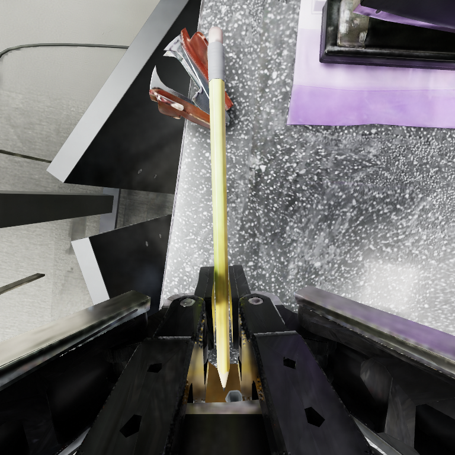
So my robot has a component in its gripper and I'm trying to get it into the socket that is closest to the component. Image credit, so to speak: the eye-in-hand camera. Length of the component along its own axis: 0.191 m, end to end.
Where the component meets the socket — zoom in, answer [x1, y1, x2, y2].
[170, 350, 270, 450]
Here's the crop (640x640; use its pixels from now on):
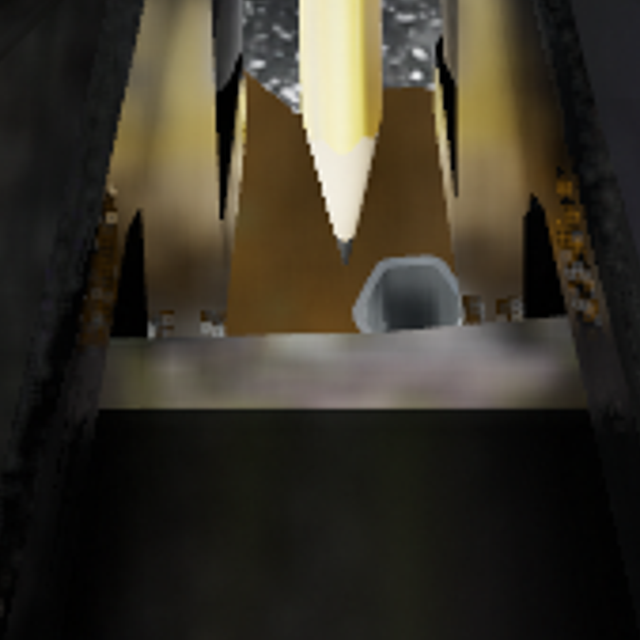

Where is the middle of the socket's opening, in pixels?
(412, 309)

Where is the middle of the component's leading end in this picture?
(346, 262)

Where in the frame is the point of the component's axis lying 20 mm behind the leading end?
(341, 75)

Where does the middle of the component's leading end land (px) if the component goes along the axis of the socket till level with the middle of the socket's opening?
(346, 278)

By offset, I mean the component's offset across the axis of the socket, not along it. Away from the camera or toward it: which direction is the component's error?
Away from the camera.

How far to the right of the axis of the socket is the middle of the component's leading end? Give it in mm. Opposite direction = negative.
-6.1

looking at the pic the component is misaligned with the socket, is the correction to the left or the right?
to the right
